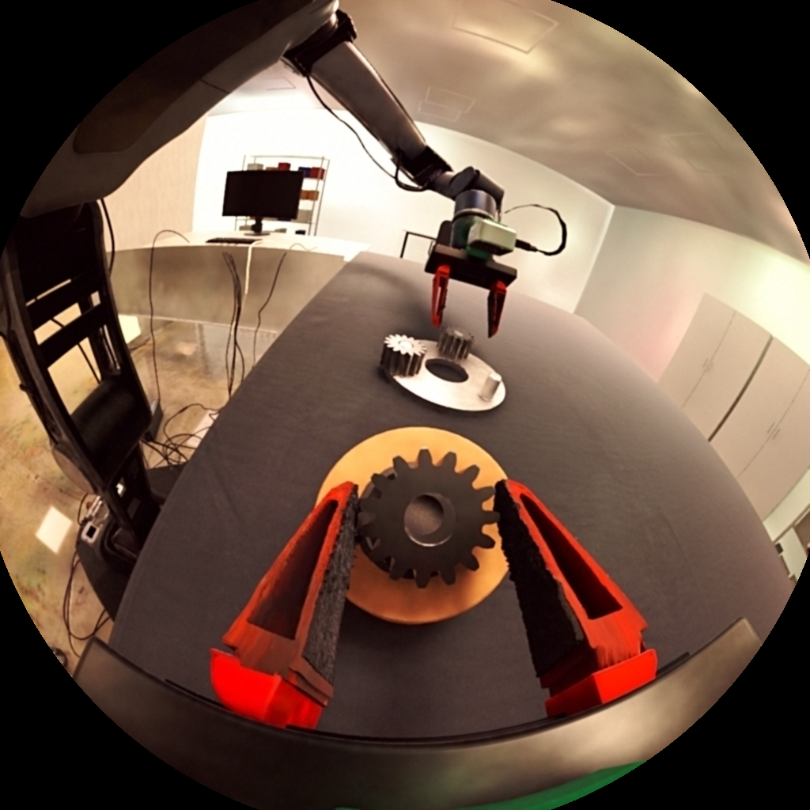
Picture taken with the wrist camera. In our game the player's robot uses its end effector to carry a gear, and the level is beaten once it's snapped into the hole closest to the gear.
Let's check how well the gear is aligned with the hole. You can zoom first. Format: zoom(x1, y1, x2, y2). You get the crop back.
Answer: zoom(320, 420, 530, 630)
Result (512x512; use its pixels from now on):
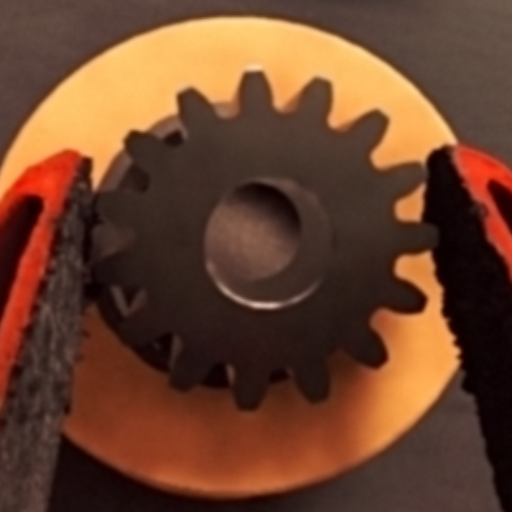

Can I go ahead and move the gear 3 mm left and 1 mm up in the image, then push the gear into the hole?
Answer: No. Swing the gear's back end 4 degrees left and 18 degrees up in the image, pivoting on its leading end. Then make that move, and slide it straight in.

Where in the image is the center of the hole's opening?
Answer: (233, 237)

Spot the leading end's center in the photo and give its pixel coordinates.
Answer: (251, 230)

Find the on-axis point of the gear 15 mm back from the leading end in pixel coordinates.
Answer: (261, 237)

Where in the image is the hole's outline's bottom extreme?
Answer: (234, 369)

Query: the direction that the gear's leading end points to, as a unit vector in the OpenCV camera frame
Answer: [-0.02, 0.31, 0.95]

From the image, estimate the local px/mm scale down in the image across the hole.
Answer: 5.9

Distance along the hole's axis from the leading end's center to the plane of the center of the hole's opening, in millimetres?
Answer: Unclear when looking along the axis: about 2 to 15 mm. A side view would settle it.

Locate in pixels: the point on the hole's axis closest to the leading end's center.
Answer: (232, 225)

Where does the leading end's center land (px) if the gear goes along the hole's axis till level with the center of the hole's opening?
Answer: (251, 243)
